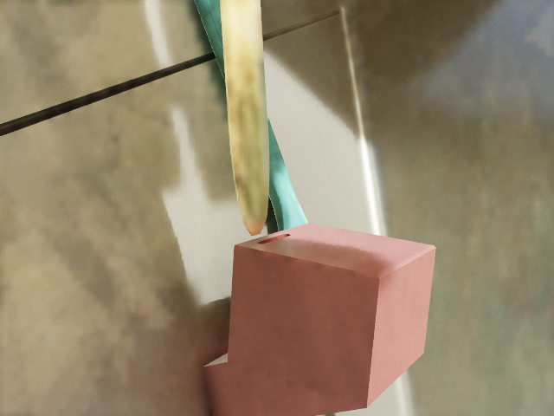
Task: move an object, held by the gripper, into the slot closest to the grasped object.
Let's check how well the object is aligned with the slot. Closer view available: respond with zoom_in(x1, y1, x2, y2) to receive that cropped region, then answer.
zoom_in(150, 0, 400, 250)
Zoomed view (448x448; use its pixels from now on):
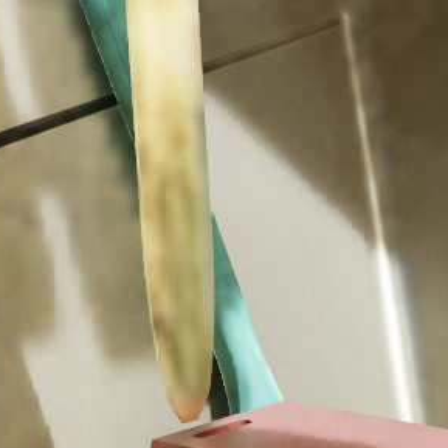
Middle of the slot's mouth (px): [223, 428]
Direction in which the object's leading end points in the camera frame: [0.05, 1.00, 0.05]
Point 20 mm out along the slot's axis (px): [232, 297]
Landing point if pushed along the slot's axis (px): [189, 435]
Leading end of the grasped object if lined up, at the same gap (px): [224, 415]

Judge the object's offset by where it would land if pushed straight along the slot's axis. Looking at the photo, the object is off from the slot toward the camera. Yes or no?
Yes

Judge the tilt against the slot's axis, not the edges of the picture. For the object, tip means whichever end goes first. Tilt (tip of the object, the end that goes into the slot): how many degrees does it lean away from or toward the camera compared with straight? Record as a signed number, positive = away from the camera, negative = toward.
-8°

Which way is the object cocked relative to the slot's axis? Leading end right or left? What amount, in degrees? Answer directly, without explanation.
Right, 7°

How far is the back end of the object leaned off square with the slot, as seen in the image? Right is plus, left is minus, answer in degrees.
-7°
